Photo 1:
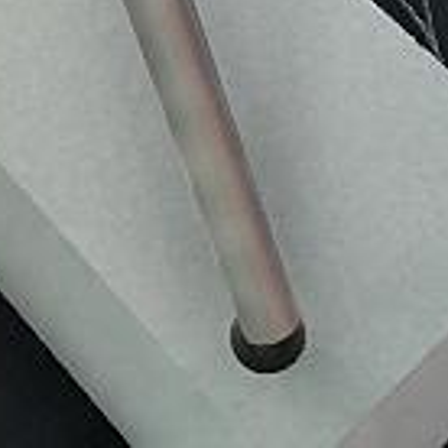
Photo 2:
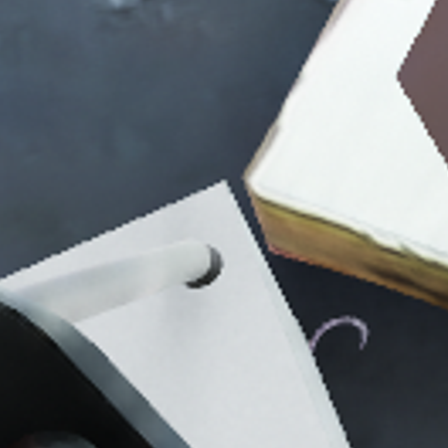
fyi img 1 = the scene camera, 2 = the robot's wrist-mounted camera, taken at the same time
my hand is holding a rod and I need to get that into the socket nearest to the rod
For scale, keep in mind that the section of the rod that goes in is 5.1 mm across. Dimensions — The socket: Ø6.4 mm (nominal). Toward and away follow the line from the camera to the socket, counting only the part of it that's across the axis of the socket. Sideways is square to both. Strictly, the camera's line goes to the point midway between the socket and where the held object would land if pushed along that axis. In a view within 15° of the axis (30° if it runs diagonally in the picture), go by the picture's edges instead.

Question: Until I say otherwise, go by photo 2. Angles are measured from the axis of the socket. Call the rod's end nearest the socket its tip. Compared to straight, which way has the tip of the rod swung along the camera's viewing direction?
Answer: Away from the camera

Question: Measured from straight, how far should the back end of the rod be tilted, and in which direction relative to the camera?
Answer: 33°, away from the camera
